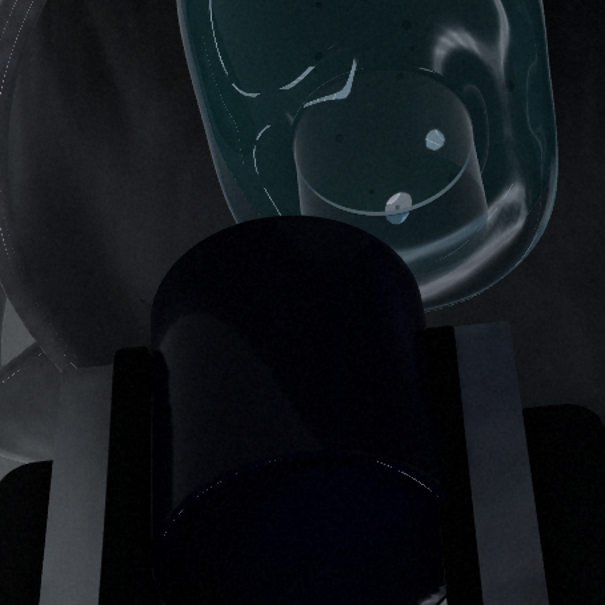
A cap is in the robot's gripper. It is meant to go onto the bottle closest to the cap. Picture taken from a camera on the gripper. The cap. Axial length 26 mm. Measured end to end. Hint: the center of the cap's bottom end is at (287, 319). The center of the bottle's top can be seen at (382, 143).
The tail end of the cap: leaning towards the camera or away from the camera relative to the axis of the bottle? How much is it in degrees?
Towards, 3.0°
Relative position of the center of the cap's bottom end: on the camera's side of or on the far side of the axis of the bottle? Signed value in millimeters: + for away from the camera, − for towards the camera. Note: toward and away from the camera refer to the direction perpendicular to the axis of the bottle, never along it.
+7
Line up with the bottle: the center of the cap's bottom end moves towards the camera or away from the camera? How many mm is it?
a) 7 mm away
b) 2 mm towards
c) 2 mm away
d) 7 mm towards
d
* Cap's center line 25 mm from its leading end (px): (311, 551)
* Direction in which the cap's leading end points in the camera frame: [-0.13, -0.72, 0.68]
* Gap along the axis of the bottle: 12 mm
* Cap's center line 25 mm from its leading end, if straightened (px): (311, 563)
